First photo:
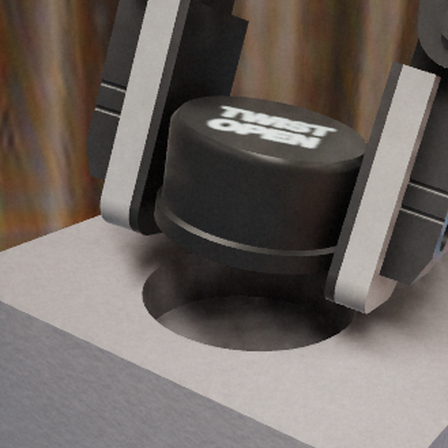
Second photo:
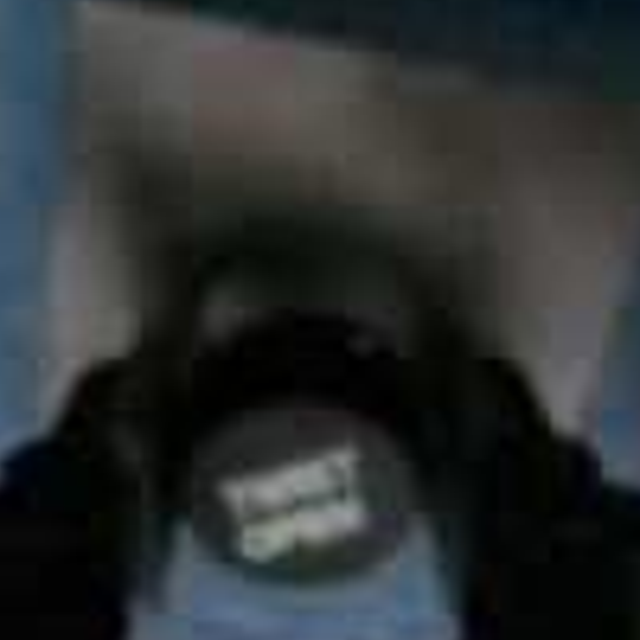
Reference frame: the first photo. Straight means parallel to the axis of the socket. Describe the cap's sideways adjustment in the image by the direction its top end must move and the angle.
Left, 5°

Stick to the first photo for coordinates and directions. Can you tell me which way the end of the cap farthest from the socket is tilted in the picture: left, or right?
Right

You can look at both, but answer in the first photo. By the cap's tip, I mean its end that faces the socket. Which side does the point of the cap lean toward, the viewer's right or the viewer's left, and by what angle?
The viewer's left, 5°
